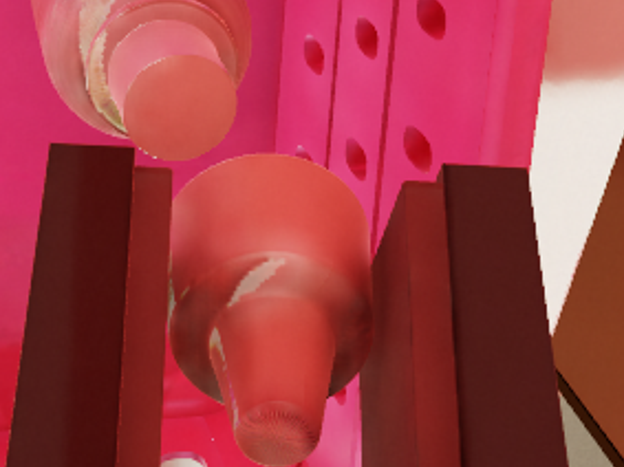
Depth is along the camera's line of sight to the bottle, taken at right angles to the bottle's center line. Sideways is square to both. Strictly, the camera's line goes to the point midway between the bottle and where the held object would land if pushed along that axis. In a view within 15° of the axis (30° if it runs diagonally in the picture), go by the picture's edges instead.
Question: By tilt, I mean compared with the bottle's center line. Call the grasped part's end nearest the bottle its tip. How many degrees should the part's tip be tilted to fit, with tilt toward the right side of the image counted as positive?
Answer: -13°
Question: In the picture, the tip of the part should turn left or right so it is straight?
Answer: left
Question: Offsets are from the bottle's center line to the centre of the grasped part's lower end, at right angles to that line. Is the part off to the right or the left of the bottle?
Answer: It's off to the right.
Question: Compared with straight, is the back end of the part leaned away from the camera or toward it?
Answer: Away from the camera
